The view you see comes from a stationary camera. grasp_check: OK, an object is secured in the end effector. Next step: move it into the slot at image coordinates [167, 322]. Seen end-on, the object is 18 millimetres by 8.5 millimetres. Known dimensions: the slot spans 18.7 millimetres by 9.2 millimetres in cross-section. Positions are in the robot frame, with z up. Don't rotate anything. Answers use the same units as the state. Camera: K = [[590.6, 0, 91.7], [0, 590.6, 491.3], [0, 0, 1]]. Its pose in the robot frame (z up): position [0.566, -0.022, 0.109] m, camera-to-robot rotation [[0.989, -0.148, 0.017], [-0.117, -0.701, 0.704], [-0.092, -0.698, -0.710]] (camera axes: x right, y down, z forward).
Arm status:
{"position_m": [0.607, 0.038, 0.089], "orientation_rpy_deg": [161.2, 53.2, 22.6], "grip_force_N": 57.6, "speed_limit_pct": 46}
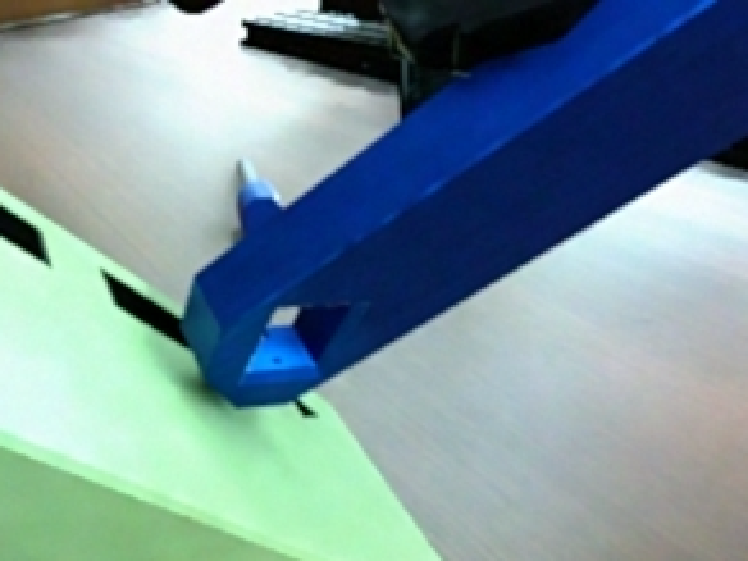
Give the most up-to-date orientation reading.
[161.2, 53.2, 22.6]
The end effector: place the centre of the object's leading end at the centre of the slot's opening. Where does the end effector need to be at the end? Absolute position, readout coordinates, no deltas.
[0.605, 0.051, 0.088]
